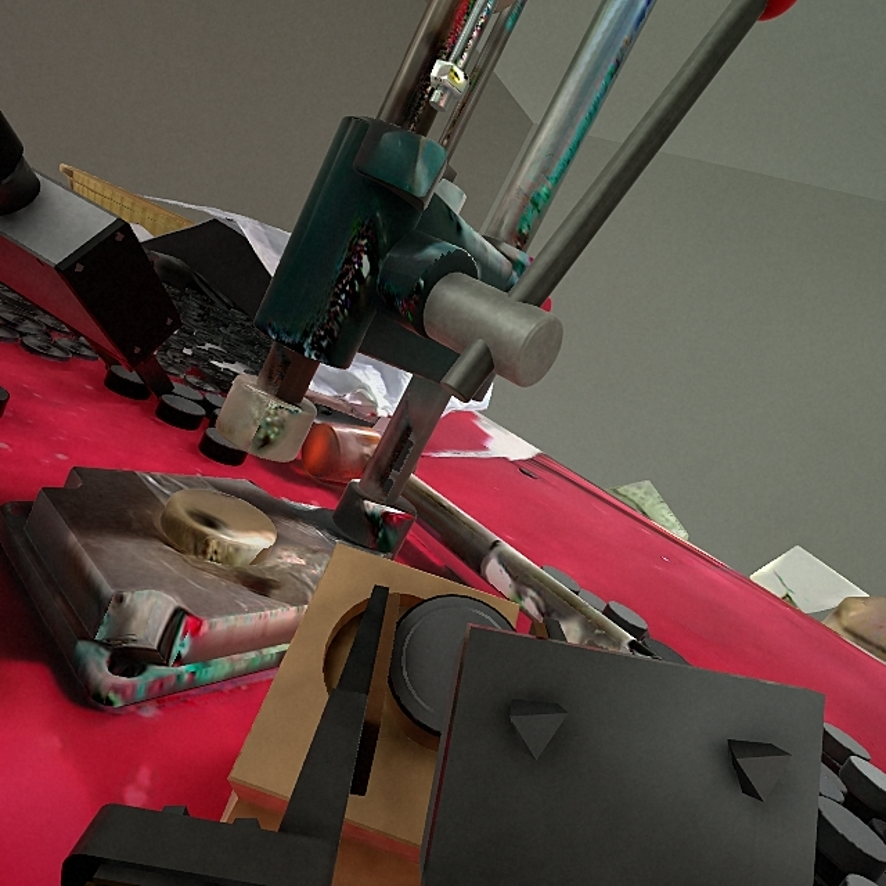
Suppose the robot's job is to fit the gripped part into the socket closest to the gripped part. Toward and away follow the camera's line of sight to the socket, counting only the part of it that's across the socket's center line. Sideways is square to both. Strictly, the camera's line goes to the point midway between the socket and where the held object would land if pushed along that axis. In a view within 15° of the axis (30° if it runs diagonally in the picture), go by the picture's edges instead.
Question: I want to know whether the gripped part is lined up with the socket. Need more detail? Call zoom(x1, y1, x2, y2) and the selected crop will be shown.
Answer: zoom(210, 450, 640, 880)
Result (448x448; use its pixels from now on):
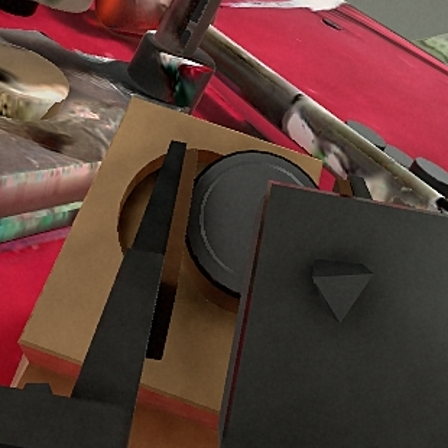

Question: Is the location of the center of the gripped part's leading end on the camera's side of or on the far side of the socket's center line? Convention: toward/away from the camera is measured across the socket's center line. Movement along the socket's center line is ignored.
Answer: camera's side

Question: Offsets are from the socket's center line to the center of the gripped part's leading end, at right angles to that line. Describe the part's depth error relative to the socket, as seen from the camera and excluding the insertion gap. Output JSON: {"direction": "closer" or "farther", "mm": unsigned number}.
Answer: {"direction": "closer", "mm": 0.7}

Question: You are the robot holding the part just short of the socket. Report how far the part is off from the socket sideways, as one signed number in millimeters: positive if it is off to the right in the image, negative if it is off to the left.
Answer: +14.3 mm

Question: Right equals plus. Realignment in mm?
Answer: -14.3 mm

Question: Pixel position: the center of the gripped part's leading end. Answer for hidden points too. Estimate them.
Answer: [248, 240]

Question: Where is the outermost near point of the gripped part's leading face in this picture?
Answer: [220, 309]

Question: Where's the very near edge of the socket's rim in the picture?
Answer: [159, 294]

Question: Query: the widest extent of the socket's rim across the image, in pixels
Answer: 153 px

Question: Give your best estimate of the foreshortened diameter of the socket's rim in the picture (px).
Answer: 150 px

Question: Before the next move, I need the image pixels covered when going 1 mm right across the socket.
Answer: 3.9

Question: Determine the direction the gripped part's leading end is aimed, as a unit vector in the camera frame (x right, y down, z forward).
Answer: [-0.16, 0.64, 0.75]

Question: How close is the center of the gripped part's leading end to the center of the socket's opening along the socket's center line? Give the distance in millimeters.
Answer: 5.5 mm

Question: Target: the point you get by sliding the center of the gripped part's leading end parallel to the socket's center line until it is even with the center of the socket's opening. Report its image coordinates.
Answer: [244, 246]

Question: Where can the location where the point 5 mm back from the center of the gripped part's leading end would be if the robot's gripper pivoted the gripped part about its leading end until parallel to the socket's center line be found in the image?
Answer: [252, 233]

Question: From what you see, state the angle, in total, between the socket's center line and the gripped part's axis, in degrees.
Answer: 1°

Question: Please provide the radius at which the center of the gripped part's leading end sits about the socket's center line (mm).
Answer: 14.3 mm
